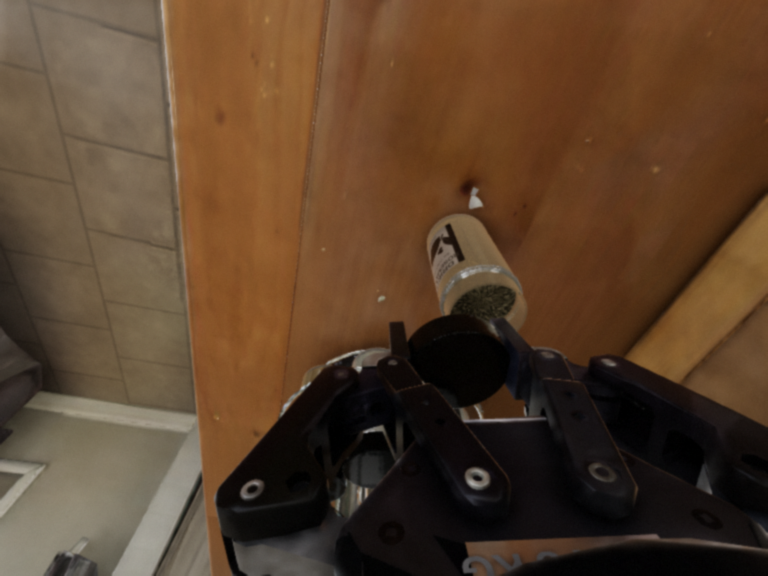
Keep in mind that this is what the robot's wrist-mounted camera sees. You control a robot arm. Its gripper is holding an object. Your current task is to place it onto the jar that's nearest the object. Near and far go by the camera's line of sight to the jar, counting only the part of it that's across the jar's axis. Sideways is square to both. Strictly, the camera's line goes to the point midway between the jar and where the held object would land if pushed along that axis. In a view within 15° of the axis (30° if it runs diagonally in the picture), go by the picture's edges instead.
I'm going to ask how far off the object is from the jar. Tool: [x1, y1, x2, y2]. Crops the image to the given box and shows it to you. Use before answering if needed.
[310, 200, 560, 450]
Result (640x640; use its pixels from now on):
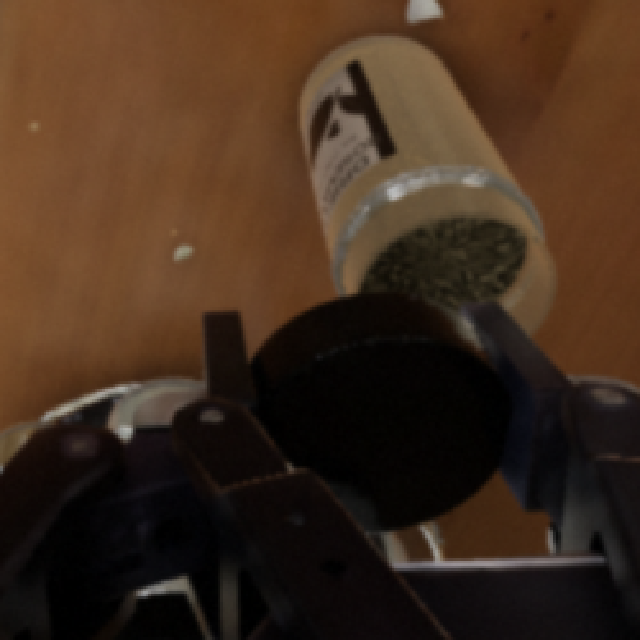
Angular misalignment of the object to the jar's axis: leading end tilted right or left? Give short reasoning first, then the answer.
Leading end at [364, 394]
10 mm back along its center line: [377, 434]
If it were straight, that would be at [374, 436]
The difference has a component of 3.7 px right
At about 6.02 px/mm, that's 3.7 / 6.02 = 0.6 mm
Its tail end leans asin(0.6 / 10) = 3° that way, so its leading end points left
Final answer: Left
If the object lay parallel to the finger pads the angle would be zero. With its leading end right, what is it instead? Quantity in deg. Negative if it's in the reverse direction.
-2
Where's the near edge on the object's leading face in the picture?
[329, 299]
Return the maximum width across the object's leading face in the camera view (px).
255 px
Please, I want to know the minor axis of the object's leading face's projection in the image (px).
187 px
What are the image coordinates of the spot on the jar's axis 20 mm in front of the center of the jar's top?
[481, 367]
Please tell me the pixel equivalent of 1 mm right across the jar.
5.3
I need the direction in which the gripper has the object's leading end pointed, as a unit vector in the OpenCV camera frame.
[-0.05, -0.51, 0.86]
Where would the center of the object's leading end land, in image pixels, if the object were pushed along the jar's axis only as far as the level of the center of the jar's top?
[347, 319]
